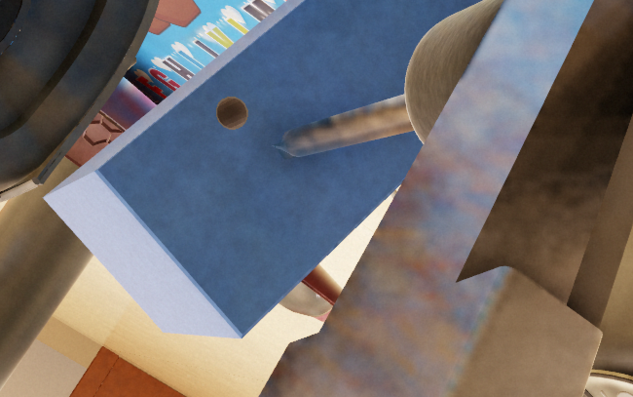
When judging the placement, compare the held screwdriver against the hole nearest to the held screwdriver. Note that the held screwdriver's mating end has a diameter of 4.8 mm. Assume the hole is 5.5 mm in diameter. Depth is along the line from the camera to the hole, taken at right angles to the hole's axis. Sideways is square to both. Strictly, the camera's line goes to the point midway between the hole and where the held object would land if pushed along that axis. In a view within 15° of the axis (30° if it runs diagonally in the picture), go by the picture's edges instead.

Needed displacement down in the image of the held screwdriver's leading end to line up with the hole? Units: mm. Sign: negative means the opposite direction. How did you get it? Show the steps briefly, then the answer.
Leading end at (278,147), hole at (232,112)
Gap along the axis ≈ 16.3 mm
Pushed straight in, it lands at (248,158)
Its miss has a component of 48.0 px down in the image
Scale that way ≈ 5.58 px/mm
Offset = 48.0 / 5.58 = 8.6 mm
Final answer: -8.6

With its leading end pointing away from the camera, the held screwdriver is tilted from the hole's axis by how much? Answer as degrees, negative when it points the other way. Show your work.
If it were straight, the held screwdriver would be seen about 20° from end-on
It's seen about 18° from end-on
Its tail end leans 20 - 18 = 2° closer to the camera, so its leading end points farther from the camera
Final answer: 2

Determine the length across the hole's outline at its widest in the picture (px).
31

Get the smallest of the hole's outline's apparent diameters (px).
29

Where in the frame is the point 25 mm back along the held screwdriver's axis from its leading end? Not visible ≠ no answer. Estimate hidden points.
(328,134)

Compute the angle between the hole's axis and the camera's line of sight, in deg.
19

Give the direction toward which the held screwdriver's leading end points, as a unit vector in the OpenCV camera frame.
[-0.46, 0.11, 0.88]

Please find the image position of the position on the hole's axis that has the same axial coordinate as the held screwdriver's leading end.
(260,99)
